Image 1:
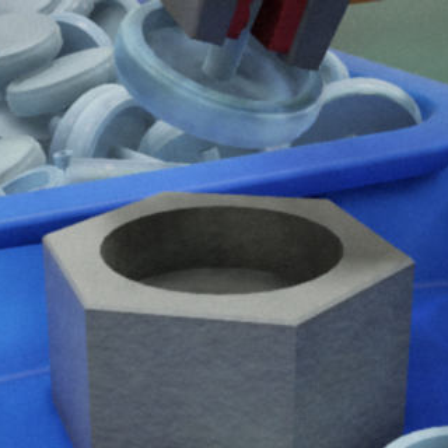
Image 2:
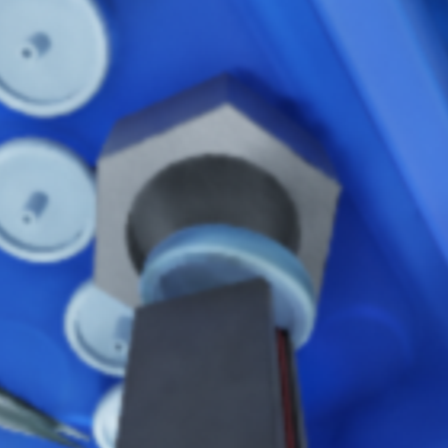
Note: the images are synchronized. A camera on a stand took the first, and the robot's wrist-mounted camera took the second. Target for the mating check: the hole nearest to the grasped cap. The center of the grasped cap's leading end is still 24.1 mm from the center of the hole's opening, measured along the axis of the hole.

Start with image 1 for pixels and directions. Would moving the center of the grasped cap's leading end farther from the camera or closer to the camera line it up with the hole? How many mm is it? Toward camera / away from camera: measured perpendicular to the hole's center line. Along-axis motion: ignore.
3.5 mm closer

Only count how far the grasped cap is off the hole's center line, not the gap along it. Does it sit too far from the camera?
Yes.

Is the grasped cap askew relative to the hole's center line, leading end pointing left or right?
Left

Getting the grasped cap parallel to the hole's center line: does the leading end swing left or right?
Right

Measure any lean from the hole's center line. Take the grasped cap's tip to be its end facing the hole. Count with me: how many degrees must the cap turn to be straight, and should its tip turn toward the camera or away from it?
16 degrees, toward the camera.

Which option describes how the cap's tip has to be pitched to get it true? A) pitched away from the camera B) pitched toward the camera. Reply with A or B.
B
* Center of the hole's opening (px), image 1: [220, 246]
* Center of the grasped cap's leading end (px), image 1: [211, 89]
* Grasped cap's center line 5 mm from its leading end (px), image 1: [222, 60]
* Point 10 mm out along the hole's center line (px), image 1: [220, 185]
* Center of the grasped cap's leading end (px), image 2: [231, 284]
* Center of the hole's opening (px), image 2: [213, 238]
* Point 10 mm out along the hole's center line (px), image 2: [213, 259]
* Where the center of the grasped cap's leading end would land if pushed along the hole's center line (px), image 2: [229, 231]
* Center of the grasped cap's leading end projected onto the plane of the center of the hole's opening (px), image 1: [211, 238]

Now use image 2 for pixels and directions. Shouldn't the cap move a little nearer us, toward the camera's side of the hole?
No

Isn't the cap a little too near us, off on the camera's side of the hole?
Yes
